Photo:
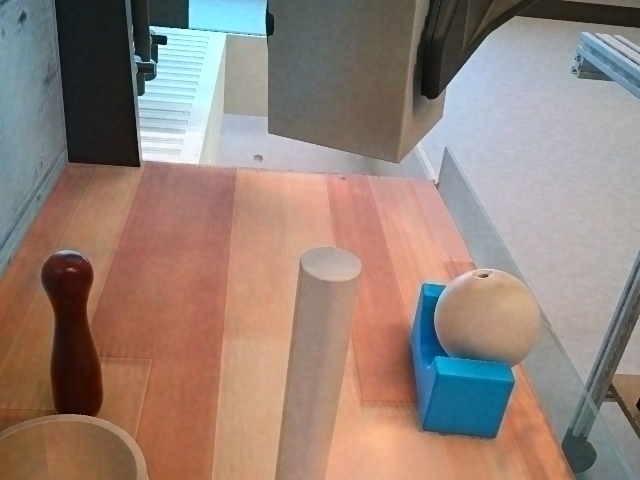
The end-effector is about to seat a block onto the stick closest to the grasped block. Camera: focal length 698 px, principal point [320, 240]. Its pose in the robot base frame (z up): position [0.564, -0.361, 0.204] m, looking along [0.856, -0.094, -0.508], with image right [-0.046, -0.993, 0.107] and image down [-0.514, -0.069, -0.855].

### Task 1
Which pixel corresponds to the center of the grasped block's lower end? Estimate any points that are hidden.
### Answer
[358, 126]
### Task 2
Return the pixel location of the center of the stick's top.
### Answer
[331, 262]
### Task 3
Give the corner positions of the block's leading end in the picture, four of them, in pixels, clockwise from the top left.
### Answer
[266, 134], [324, 94], [442, 118], [399, 165]
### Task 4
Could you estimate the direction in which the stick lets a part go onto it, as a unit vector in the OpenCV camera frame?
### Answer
[-0.11, 0.85, 0.51]
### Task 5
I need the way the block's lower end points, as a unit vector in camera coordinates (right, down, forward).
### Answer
[-0.04, 0.85, 0.52]
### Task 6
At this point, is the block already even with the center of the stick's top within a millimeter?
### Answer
No
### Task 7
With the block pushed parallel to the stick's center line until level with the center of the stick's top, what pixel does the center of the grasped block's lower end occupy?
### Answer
[337, 268]
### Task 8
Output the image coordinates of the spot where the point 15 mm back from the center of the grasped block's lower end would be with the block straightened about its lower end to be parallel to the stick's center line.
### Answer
[368, 54]
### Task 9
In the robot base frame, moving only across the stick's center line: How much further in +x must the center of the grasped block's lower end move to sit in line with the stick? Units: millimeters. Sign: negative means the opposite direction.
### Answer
2.7
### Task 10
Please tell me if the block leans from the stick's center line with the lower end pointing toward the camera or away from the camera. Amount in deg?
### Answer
0.9° away
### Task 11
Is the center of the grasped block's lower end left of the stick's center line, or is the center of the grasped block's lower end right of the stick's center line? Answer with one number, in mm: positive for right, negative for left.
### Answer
1.7
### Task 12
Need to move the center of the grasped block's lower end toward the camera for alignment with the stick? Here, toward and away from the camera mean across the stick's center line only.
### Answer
No
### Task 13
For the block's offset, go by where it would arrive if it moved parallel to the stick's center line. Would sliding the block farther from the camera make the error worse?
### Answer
No
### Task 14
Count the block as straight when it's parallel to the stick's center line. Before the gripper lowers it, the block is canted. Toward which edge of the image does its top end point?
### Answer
Left
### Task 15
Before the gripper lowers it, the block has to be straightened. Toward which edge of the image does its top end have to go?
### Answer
Right
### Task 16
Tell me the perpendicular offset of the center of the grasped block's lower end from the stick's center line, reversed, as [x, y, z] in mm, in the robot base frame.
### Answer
[2.7, 1.4, 0.0]
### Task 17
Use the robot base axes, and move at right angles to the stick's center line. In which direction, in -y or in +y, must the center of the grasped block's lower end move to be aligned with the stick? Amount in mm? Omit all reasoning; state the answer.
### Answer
1.4 mm +y
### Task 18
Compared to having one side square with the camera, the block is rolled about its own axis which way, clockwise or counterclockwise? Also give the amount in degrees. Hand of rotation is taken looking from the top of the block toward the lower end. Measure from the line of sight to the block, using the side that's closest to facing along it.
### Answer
21.1° clockwise
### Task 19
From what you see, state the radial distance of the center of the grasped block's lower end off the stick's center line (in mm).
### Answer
3.0
